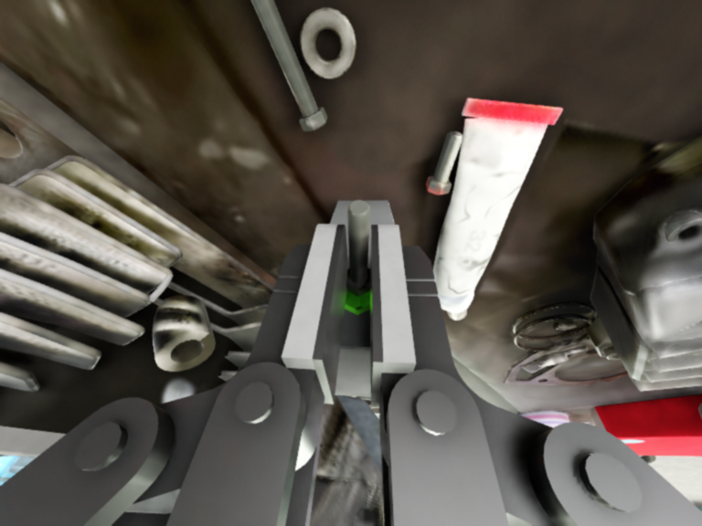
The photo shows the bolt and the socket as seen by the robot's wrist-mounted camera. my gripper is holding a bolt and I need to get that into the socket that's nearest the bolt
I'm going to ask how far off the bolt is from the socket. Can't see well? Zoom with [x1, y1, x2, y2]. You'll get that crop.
[280, 170, 460, 350]
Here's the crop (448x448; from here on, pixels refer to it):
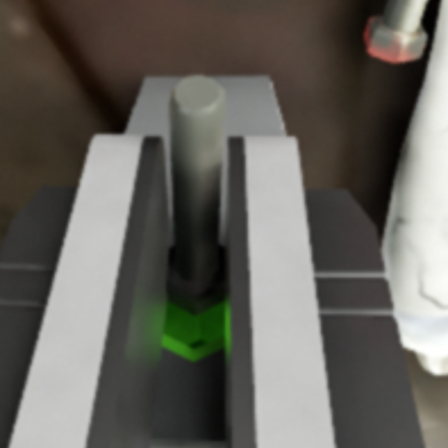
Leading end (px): [196, 284]
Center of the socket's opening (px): [196, 302]
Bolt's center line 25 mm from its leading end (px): [193, 136]
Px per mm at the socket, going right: 8.3
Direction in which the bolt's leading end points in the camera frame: [0.04, 0.61, 0.79]
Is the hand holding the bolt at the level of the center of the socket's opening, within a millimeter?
Yes
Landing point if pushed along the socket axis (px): [196, 289]
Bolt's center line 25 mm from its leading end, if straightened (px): [190, 121]
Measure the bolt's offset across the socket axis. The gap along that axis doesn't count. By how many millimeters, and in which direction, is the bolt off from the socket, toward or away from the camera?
2.0 mm away from the camera
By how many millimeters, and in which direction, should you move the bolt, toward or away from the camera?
2.0 mm toward the camera
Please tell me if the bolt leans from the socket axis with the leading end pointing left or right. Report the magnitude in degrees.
0 degrees
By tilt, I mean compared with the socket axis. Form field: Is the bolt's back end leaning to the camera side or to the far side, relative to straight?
The back end leans 5° to the camera side.
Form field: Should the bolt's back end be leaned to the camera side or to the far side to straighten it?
The back end should be leaned 5° to the far side.
